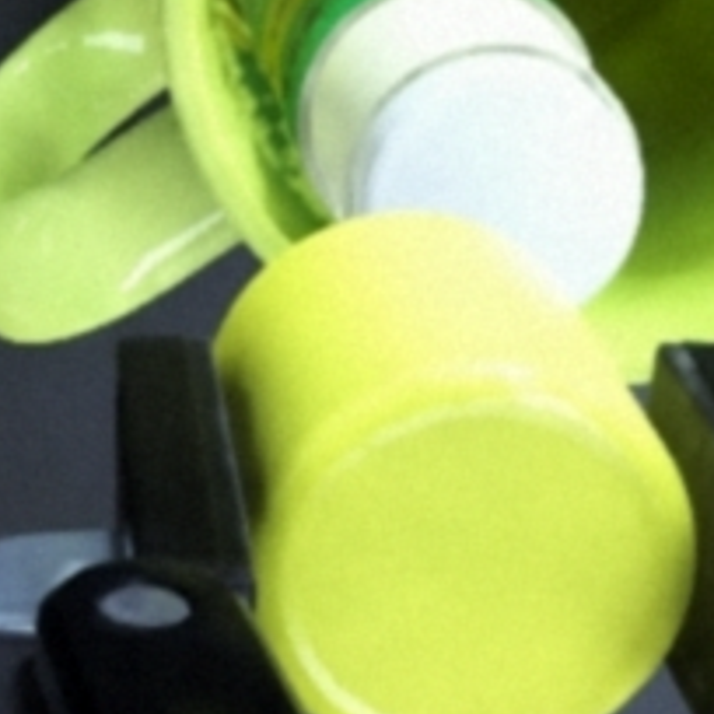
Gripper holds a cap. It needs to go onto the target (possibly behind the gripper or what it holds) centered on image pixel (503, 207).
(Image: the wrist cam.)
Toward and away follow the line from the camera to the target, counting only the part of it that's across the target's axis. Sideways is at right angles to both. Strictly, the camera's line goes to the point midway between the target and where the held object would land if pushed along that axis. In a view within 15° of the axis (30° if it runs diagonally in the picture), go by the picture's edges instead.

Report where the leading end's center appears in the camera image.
[398, 393]

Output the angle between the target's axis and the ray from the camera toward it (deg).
24°

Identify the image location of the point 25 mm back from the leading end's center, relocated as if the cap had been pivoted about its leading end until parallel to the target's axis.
[460, 553]

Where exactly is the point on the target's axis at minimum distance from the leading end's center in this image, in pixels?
[566, 311]

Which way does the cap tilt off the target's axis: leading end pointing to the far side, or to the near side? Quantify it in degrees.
Far side, 1°

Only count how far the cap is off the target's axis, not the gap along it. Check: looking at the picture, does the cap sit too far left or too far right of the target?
Too far left

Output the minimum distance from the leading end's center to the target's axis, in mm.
14.5 mm
